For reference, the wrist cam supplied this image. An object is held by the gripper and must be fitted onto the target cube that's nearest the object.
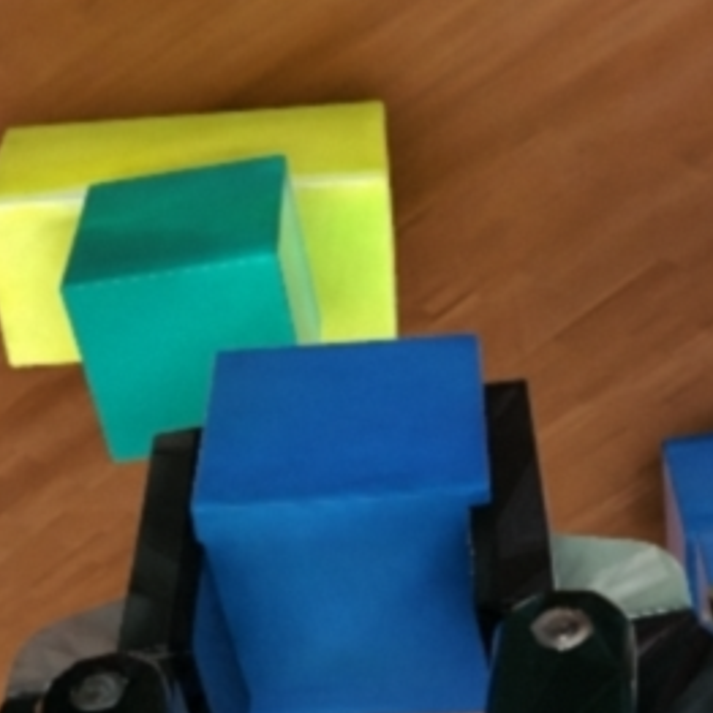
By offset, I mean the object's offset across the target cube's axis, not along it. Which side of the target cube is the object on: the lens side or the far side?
the lens side
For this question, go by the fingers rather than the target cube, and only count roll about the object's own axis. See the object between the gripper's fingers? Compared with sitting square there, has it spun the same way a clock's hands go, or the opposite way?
It has spun the same way as a clock's hands, by 6°.
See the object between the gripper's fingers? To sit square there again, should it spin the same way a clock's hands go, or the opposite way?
It should spin the opposite way to a clock's hands, by 6°.
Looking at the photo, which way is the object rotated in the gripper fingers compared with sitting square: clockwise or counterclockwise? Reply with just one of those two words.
clockwise
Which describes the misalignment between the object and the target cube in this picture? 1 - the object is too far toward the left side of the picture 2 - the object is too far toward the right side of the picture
2
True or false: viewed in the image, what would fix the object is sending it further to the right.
False
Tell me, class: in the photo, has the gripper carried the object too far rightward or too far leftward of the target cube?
It has carried it too far rightward.
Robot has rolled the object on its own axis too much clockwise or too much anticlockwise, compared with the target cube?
clockwise
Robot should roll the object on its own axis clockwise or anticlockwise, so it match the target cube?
anticlockwise
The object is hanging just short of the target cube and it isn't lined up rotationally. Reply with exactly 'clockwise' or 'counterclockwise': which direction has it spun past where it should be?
clockwise
